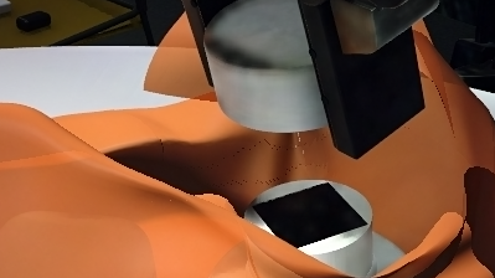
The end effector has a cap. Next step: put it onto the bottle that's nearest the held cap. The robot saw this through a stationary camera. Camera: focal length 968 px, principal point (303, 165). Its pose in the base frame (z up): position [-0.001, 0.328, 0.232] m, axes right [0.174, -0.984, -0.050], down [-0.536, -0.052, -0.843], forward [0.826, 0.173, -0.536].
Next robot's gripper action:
Swing the cap's top 6 degrees right and 4 degrees away from the camera, pivoting on its leading end. Move the cap 4.1 mm toward the camera. Then guide it straight on.

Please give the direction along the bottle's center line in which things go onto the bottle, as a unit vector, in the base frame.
[0.00, 0.00, -1.00]

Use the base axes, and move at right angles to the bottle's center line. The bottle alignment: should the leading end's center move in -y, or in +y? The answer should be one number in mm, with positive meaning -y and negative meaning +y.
0.1

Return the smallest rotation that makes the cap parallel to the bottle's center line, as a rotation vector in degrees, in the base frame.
[5, 5, 0]
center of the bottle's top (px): (307, 215)
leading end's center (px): (303, 81)
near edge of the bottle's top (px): (309, 255)
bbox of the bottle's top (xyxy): [243, 180, 372, 254]
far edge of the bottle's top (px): (305, 179)
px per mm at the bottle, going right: 4.2
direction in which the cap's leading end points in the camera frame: [0.15, 0.79, 0.59]
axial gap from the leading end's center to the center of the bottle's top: 33.8 mm
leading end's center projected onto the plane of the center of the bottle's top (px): (310, 205)
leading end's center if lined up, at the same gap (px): (300, 90)
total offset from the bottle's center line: 4.1 mm
